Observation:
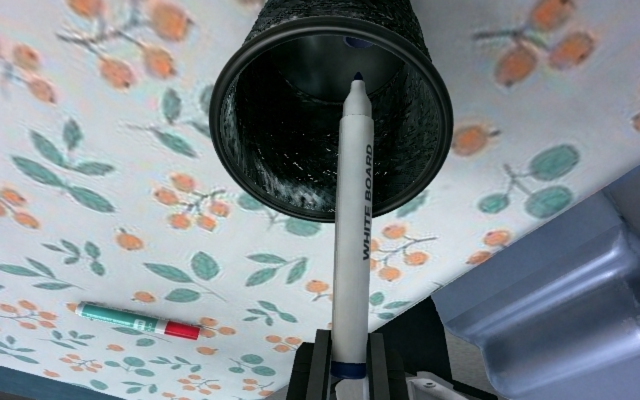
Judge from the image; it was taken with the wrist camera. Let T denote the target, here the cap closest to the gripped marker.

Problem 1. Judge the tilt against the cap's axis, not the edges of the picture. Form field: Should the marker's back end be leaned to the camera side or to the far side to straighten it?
The back end should be leaned 3° to the far side.
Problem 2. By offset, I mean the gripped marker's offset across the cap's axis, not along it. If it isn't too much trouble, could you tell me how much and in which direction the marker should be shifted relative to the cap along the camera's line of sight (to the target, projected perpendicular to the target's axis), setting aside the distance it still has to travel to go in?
3 mm toward the camera
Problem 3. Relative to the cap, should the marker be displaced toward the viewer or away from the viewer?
Toward the viewer
